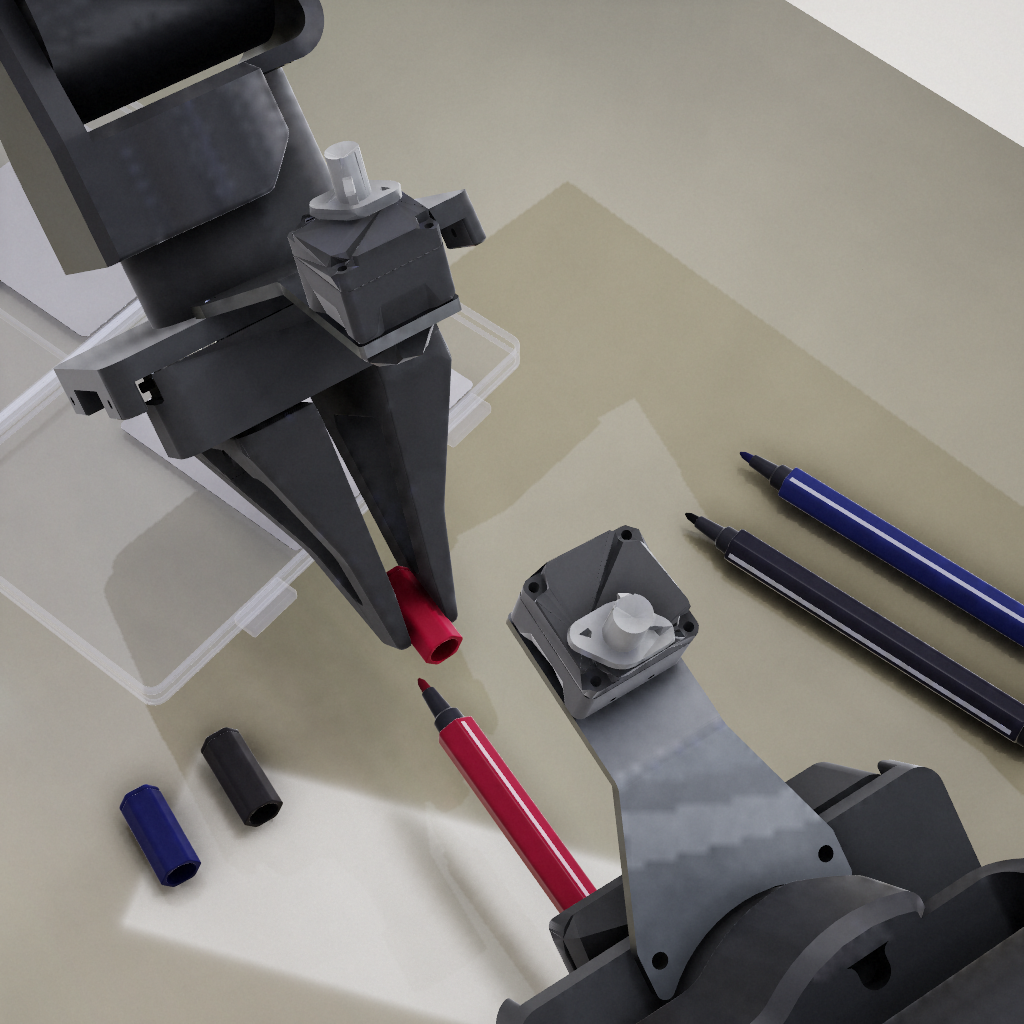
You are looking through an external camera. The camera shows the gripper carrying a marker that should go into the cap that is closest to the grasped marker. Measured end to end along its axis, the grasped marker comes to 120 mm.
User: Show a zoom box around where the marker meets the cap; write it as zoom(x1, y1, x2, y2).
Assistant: zoom(320, 600, 520, 800)
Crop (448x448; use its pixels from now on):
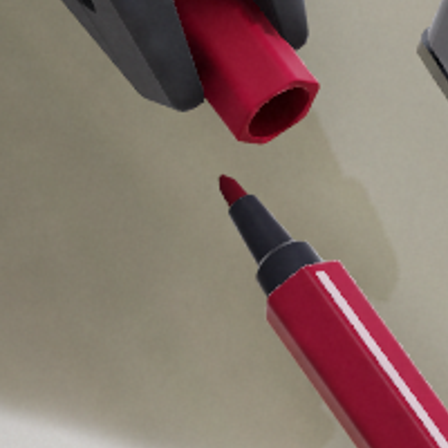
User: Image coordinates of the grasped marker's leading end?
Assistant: (220, 175)
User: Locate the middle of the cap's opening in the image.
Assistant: (279, 113)
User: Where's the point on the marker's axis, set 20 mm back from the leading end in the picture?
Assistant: (313, 305)
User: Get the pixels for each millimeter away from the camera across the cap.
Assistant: 3.8
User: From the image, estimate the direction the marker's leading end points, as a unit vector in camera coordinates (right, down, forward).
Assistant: [-0.55, -0.70, 0.46]
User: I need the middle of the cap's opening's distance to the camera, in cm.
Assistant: 54.8 cm
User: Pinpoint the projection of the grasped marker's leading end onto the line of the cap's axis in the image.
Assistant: (285, 122)
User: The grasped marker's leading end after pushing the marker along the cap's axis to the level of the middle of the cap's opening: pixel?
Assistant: (213, 166)
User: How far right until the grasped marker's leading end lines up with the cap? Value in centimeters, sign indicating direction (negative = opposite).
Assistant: 0.97
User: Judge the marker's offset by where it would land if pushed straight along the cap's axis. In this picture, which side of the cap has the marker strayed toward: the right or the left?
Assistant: It has strayed toward the left.
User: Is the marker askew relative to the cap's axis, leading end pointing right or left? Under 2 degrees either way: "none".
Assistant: none
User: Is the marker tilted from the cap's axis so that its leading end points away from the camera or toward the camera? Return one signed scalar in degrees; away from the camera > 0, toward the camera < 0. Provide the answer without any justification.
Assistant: -1
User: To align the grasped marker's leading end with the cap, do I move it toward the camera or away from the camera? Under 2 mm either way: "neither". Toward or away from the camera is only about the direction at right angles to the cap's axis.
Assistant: neither
